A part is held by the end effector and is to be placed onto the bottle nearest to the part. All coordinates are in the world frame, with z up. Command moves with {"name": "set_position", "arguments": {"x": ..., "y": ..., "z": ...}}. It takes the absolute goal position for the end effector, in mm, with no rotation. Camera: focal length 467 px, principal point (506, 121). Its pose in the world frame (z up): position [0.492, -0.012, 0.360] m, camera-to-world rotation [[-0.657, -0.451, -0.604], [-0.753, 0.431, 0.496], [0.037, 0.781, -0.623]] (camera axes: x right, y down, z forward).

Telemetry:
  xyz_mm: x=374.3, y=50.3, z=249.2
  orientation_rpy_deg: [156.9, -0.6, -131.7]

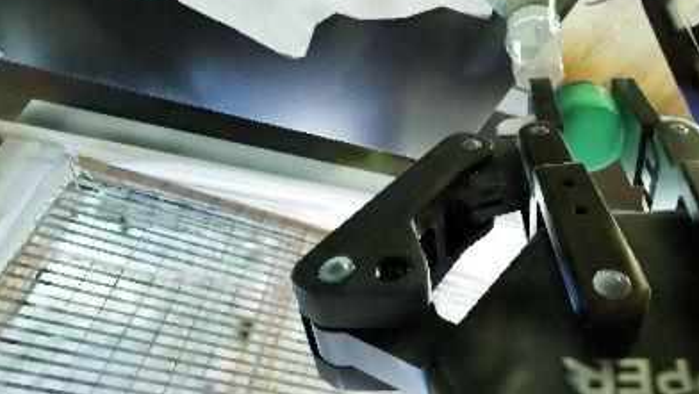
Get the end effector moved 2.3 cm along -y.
{"name": "set_position", "arguments": {"x": 374.3, "y": 27.3, "z": 249.2}}

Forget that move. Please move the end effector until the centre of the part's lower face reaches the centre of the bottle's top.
{"name": "set_position", "arguments": {"x": 379.8, "y": 62.2, "z": 226.5}}
